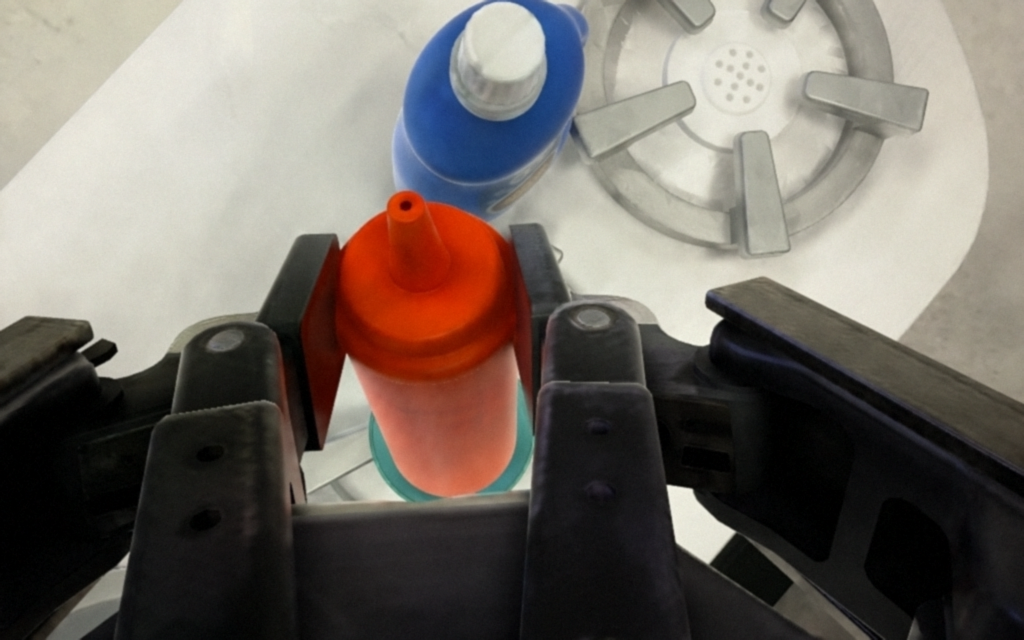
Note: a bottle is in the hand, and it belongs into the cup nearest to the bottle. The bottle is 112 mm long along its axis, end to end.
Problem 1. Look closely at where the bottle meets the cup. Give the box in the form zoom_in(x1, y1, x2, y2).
zoom_in(160, 70, 730, 640)
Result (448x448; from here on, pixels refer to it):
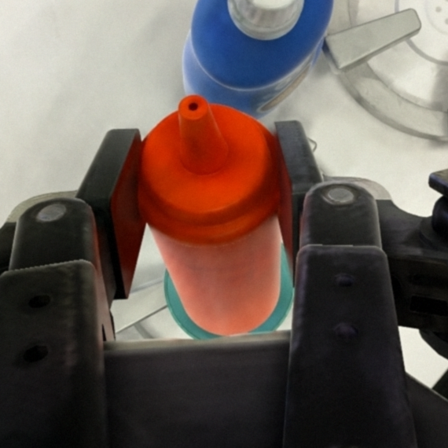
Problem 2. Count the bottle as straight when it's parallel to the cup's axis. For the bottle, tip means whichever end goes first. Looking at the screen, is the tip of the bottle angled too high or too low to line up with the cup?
Too low
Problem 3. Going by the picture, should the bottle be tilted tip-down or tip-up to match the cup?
tip-up
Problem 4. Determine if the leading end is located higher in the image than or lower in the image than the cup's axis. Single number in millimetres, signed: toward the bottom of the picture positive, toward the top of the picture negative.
-0.4
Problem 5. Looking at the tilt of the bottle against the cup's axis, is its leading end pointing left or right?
right
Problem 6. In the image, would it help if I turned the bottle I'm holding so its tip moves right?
No
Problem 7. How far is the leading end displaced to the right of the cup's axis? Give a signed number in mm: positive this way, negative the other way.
-0.3
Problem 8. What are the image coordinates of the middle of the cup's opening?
(230, 283)
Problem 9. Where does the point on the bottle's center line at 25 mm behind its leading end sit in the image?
(225, 262)
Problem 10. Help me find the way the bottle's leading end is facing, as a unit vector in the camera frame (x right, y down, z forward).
[-0.01, 0.44, 0.90]
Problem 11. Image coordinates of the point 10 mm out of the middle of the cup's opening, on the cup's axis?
(231, 287)
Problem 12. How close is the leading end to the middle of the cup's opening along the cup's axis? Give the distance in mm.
Hard to tell from nearly end-on: probably 3 to 27 mm. A look from the side would settle it.
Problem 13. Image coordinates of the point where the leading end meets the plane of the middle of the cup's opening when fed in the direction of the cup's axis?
(229, 282)
